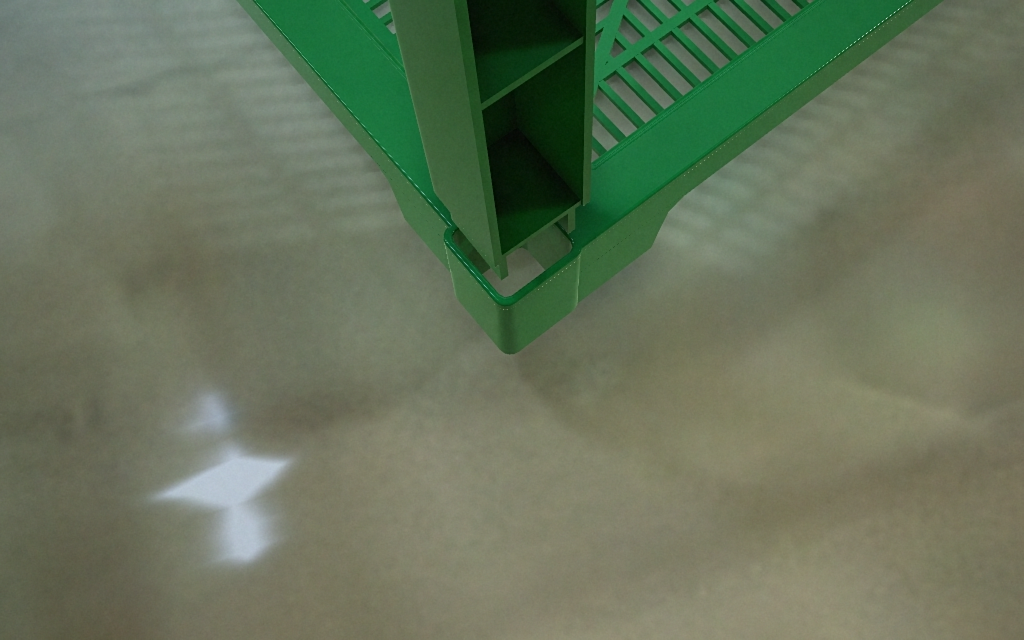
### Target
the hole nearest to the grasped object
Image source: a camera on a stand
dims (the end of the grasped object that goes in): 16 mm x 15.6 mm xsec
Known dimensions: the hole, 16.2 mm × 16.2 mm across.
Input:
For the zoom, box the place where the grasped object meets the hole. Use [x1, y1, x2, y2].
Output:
[370, 30, 760, 420]
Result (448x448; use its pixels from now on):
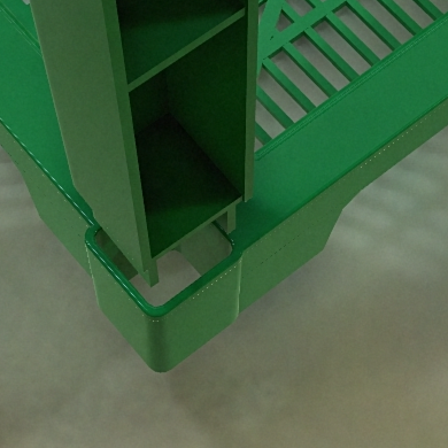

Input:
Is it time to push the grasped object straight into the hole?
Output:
Yes. It's lined up and straight, so guide it straight in.

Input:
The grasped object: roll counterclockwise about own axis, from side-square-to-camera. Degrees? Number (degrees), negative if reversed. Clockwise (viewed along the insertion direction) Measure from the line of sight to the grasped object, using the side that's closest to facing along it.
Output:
+31
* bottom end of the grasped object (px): (162, 220)
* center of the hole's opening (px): (163, 242)
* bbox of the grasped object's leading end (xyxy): [89, 155, 235, 288]
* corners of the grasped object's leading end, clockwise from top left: (89, 212), (172, 155), (235, 229), (151, 288)
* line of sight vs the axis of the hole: 25°
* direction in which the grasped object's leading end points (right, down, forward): [0.05, 0.36, 0.93]
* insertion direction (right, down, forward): [0.03, 0.36, 0.93]
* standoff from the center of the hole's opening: 6.9 mm
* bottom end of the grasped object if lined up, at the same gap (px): (162, 222)
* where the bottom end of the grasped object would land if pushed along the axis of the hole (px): (163, 240)
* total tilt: 1°
